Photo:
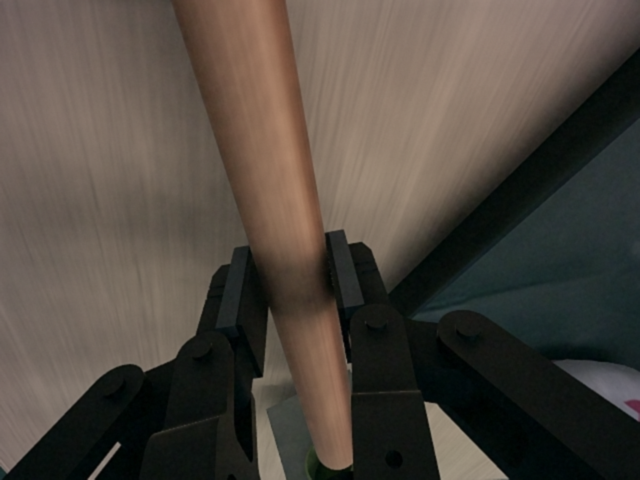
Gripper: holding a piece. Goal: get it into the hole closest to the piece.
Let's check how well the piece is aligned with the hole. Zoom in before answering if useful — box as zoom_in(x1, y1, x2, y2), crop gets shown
zoom_in(260, 300, 440, 480)
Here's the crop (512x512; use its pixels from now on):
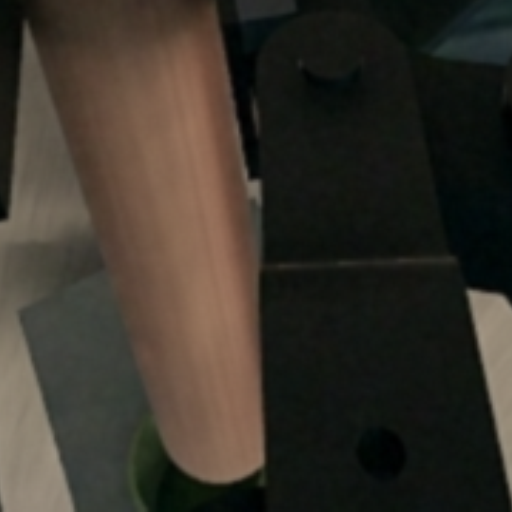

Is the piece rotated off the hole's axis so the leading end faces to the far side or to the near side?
near side

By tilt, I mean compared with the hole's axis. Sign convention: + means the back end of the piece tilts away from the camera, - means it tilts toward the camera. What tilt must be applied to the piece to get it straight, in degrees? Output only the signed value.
-3

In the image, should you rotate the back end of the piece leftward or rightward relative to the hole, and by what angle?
Leftward, 2°
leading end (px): (221, 416)
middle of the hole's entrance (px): (197, 460)
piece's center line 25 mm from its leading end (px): (204, 346)
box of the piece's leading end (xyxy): [159, 353, 283, 485]
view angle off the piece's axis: 25 degrees
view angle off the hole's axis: 20 degrees
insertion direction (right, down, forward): [0.16, 0.77, 0.62]
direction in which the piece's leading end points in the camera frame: [0.14, 0.81, 0.57]
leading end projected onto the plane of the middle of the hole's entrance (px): (233, 453)
